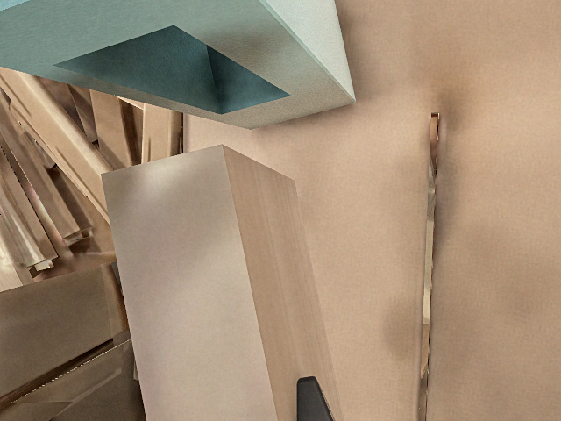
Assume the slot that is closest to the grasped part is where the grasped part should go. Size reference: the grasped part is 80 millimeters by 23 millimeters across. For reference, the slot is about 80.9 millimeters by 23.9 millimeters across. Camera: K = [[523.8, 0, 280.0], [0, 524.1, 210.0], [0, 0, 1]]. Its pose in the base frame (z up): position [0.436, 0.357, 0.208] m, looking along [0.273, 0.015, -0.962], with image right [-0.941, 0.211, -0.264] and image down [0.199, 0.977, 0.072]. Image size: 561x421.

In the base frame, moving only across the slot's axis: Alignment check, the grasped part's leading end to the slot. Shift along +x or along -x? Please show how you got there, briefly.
Move right ≈ 0.1 mm, along [-0.93, 0.00, -0.36]
Move farther from the camera ≈ -3.6 mm, along [0.36, 0.00, -0.93]
x: 0.1 × -0.93 + -3.6 × 0.36 = -1.4 mm
Answer: -x
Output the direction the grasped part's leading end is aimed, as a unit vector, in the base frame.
[0.01, -1.00, -0.07]
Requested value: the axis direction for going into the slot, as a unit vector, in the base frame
[0.00, -1.00, 0.00]
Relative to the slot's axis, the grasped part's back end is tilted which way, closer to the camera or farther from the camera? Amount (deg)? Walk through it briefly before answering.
If it were straight, the grasped part would be seen about 86° from end-on
It's seen about 82° from end-on
Its back end leans 86 - 82 = 4° closer to the camera, so its leading end points farther from the camera
Answer: Closer, 4 degrees
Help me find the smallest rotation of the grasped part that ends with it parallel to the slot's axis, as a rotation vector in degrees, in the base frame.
[-4, 0, -1]
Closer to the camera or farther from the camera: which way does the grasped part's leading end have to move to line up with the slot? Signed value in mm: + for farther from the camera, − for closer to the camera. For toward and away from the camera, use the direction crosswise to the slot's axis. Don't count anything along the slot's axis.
-3.6
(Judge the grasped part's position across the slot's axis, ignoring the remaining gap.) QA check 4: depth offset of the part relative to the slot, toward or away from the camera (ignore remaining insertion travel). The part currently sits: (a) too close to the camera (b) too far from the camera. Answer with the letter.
b
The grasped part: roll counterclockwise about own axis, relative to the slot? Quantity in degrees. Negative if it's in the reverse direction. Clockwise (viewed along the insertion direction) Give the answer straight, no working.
-5
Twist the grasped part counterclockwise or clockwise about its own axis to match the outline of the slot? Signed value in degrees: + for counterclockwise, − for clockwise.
+5
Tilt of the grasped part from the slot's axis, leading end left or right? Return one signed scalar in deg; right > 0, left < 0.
+1
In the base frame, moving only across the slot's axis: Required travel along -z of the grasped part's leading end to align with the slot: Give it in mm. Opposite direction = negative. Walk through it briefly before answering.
Move right ≈ 0.1 mm, along [-0.93, 0.00, -0.36]
Move farther from the camera ≈ -3.6 mm, along [0.36, 0.00, -0.93]
z: 0.1 × -0.36 + -3.6 × -0.93 = 3.3 mm
Answer: -3.3
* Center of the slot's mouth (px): (205, 84)
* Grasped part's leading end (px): (225, 178)
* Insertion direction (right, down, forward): [-0.21, -0.98, -0.02]
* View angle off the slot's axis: 76 degrees
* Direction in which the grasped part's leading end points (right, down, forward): [-0.20, -0.98, 0.06]
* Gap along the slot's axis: 22.8 mm
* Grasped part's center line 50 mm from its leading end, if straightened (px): (267, 372)
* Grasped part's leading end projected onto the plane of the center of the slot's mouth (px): (205, 88)
